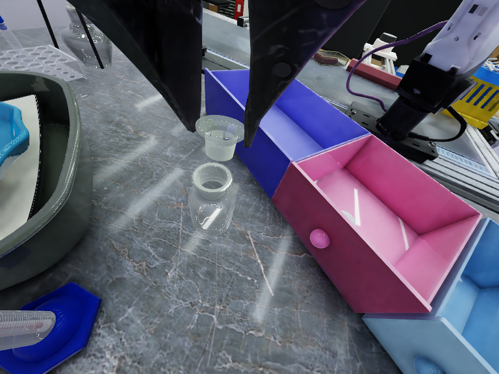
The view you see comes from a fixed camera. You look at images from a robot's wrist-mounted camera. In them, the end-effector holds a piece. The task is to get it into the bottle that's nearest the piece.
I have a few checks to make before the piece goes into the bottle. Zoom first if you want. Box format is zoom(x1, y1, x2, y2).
zoom(170, 120, 270, 220)
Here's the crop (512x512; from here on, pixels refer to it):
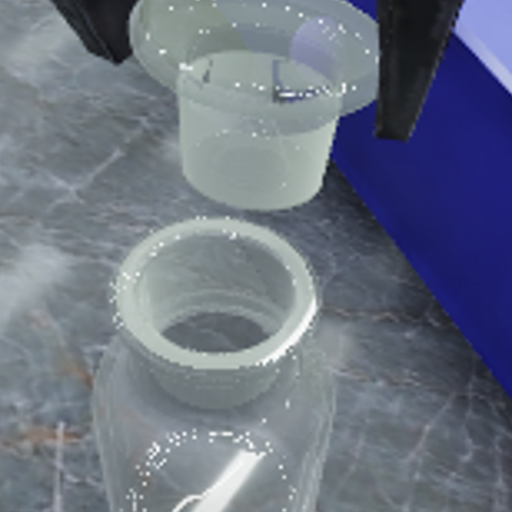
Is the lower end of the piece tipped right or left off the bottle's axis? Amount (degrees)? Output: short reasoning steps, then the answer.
Lower end at (253, 169)
20 mm back along its center line: (264, 53)
If it were straight, that would be at (258, 65)
The difference has a component of 5.5 px right
At about 7.02 px/mm, that's 5.5 / 7.02 = 0.8 mm
Its back end leans asin(0.8 / 20) = 2° that way, so its lower end points left
So: left, 2 degrees
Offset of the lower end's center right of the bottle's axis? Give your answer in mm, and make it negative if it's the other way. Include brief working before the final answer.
Lower end at (253, 169), bottle at (216, 289)
Gap along the axis ≈ 13.3 mm
Pushed straight in, it lands at (250, 225)
Its miss has a component of 31.9 px right
Scale that way ≈ 6.06 px/mm
Offset = 31.9 / 6.06 = 5.3 mm
So: +5.3
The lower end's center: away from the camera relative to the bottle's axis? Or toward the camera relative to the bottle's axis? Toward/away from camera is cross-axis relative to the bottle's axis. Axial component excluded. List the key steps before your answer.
Lower end at (253, 169), bottle at (216, 289)
Gap along the axis ≈ 13.3 mm
Pushed straight in, it lands at (250, 225)
Its miss has a component of 65.1 px away from the camera
Scale that way ≈ 4.47 px/mm
Offset = 65.1 / 4.47 = 14.6 mm
So: away
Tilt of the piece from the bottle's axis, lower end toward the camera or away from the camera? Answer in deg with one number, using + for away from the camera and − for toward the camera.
-9
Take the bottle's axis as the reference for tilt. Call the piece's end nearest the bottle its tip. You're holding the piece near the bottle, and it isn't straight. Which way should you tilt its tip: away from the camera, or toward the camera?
away
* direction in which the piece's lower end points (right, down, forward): [-0.20, 0.71, 0.68]
